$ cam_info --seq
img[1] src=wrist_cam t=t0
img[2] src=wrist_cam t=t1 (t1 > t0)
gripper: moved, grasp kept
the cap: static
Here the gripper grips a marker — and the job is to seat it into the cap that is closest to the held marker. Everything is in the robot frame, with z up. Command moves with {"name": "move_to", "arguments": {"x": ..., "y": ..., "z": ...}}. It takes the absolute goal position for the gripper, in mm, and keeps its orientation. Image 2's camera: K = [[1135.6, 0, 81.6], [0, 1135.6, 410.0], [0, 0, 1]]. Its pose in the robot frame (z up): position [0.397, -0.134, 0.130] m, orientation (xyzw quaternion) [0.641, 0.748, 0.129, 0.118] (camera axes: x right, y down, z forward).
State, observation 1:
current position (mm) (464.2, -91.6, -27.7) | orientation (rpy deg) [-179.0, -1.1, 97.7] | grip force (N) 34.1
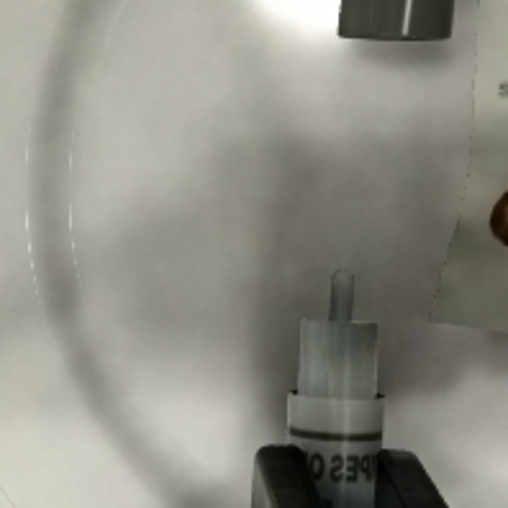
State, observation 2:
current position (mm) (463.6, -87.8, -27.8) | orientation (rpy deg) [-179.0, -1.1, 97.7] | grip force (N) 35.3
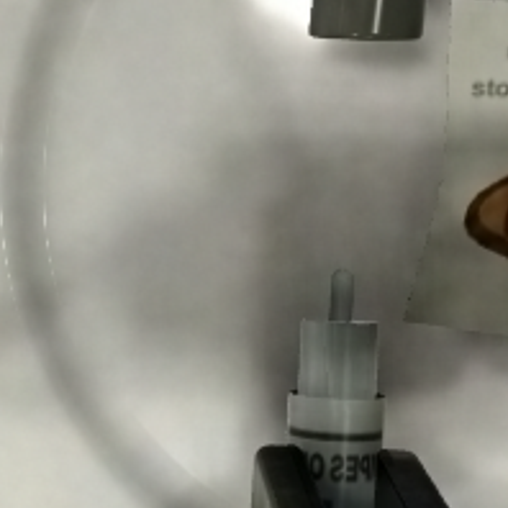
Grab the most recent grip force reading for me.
35.3 N

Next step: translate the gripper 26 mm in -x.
{"name": "move_to", "arguments": {"x": 437.6, "y": -87.8, "z": -27.8}}
